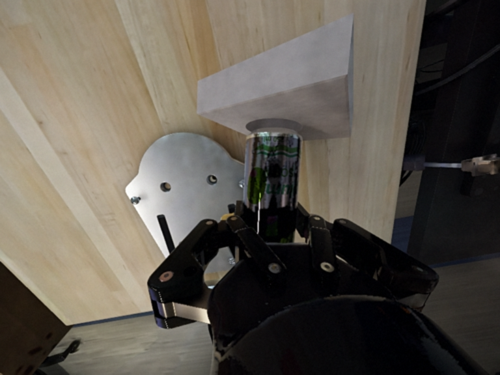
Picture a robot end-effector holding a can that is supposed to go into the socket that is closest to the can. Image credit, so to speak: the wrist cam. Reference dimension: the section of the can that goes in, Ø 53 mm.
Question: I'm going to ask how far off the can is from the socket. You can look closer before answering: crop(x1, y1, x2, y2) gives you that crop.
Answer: crop(170, 80, 380, 290)
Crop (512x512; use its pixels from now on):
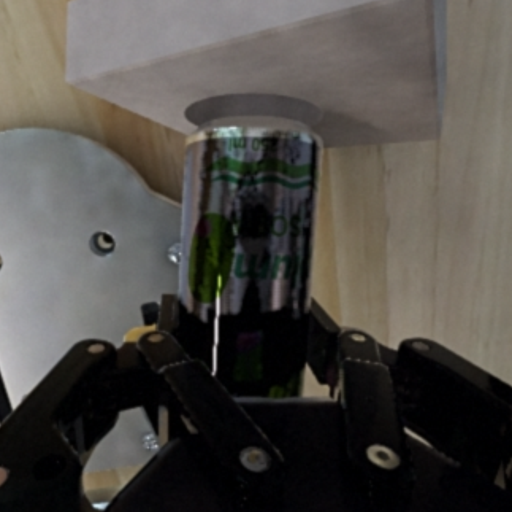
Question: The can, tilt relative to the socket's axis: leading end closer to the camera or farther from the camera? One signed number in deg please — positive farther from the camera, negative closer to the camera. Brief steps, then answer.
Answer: If it were straight, the can would be seen about 75° from end-on
It's seen about 77° from end-on
Its rear end leans 77 - 75 = 2° farther from the camera, so its leading end points closer to the camera
Answer: -2
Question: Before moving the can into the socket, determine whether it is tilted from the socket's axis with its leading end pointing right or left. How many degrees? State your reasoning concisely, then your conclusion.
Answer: Leading end at (253, 131)
50 mm back along its center line: (245, 258)
If it were straight, that would be at (244, 258)
The difference has a component of 0.8 px right
At about 2.49 px/mm, that's 0.8 / 2.49 = 0.3 mm
Its rear end leans asin(0.3 / 50) = 0° that way
Answer: 0°
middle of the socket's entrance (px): (251, 118)
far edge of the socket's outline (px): (250, 135)
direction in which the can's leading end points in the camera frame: [0.05, -0.99, -0.10]
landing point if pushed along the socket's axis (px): (254, 114)
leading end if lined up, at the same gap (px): (250, 134)
